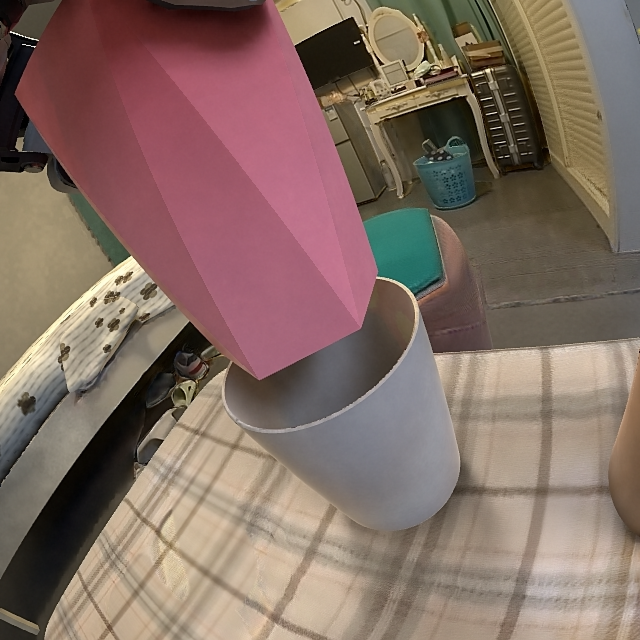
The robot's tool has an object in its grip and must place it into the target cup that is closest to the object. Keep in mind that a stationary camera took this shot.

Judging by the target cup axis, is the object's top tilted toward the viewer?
No
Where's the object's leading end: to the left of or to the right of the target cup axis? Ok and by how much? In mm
0.8 mm right
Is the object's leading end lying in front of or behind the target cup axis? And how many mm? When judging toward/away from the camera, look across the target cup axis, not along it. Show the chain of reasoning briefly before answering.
Bottom at [297, 313], target cup at [311, 341]
Gap along the axis ≈ 13.5 mm
Pushed straight in, it lands at [317, 345]
Its miss has a component of 6.2 px toward the viewer
Scale that way ≈ 1.64 px/mm
Offset = 6.2 / 1.64 = 3.8 mm
Final answer: 3.8 mm in front
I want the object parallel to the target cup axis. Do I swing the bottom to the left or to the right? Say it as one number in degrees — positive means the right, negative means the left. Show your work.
Bottom at [297, 313]
50 mm back along its center line: [211, 163]
If it were straight, that would be at [207, 164]
The difference has a component of 3.9 px to the right
At about 3.88 px/mm, that's 3.9 / 3.88 = 1.0 mm
Its top leans asin(1.0 / 50) = 1° that way, so its bottom points to the left
Final answer: 1
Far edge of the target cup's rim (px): [289, 303]
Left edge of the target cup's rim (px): [224, 394]
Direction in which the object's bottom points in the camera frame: [0.43, 0.77, 0.47]
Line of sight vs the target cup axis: 58°
